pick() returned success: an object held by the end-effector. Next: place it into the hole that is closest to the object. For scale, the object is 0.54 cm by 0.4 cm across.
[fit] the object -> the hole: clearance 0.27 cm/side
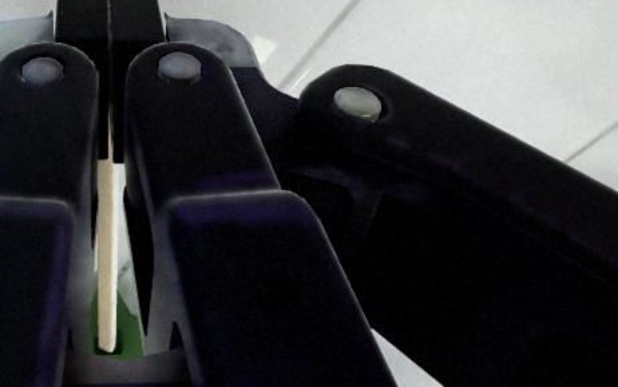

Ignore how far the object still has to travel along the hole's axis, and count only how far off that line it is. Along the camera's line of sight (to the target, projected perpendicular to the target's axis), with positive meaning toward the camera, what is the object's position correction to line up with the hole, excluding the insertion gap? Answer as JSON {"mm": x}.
{"mm": -3}

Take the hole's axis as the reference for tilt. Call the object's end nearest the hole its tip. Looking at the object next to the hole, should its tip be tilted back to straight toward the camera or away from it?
Its tip should be tilted back toward the camera.

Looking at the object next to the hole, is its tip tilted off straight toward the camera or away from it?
Its tip is tilted off away from the camera.

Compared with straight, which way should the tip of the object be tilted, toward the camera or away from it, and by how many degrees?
Toward the camera, 2°

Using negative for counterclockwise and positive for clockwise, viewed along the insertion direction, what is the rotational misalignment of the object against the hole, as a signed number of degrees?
+26°
